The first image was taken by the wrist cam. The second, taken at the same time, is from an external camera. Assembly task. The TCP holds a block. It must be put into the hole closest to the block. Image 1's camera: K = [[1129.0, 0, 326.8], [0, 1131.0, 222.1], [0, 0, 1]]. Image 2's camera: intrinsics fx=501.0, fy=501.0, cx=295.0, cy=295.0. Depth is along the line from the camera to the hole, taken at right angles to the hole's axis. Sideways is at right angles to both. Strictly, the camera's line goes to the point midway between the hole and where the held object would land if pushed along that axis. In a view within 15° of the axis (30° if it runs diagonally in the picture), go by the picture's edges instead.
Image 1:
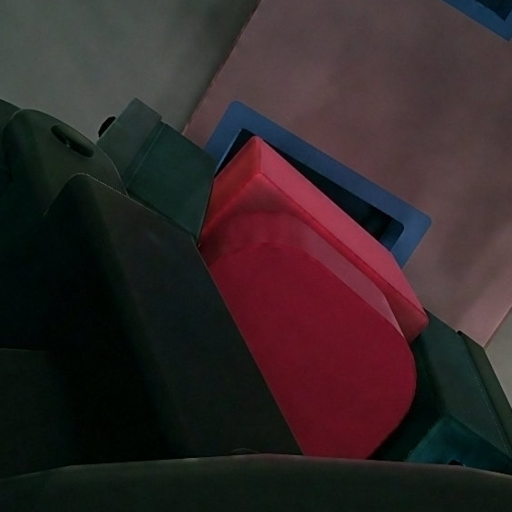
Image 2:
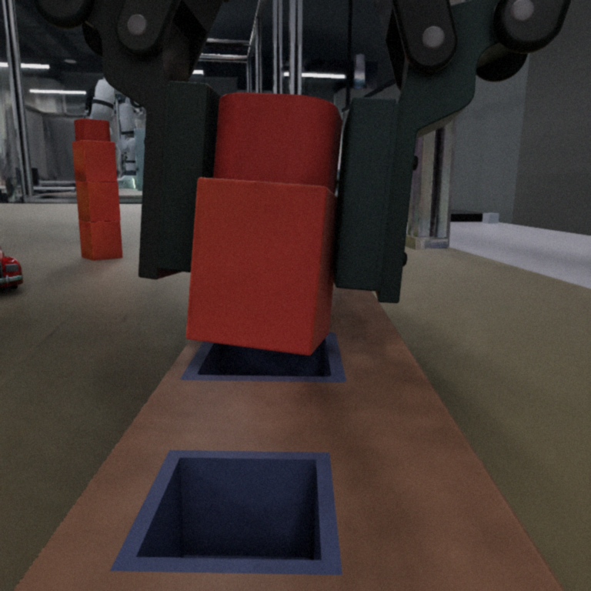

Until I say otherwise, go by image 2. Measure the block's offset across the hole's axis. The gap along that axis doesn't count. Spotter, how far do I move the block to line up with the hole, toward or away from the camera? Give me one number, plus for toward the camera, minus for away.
-0.9 mm
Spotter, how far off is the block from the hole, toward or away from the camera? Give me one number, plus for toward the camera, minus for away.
+0.9 mm
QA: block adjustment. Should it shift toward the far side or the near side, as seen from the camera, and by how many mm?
Far side, 0.9 mm
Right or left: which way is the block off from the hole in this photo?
It's off to the left.
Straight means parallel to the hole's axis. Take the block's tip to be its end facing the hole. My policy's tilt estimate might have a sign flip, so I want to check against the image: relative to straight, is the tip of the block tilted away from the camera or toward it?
The tip is tilted toward the camera.
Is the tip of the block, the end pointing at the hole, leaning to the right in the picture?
No
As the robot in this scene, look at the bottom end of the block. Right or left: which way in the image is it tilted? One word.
left
